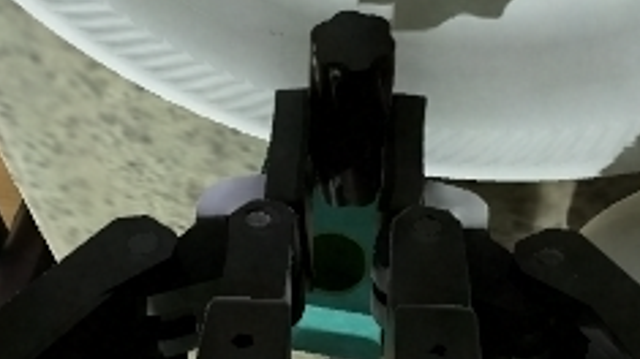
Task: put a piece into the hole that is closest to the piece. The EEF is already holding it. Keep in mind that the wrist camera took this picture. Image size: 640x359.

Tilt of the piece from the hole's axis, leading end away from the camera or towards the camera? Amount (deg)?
4 degrees towards
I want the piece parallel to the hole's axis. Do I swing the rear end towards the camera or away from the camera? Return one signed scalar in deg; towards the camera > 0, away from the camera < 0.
4
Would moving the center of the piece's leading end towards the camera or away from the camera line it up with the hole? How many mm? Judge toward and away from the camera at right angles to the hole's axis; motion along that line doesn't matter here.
4.0 mm away
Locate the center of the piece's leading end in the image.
(348, 183)
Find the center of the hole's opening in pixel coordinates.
(332, 261)
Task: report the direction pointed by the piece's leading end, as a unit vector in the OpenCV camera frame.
[0.06, 0.65, 0.75]
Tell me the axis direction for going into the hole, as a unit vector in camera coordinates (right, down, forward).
[0.07, 0.60, 0.79]
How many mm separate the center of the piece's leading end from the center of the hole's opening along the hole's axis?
37.9 mm
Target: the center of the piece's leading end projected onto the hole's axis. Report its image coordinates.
(327, 169)
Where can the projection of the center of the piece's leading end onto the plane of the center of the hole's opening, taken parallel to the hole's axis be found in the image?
(350, 275)
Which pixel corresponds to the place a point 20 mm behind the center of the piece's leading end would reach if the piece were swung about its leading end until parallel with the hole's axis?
(346, 123)
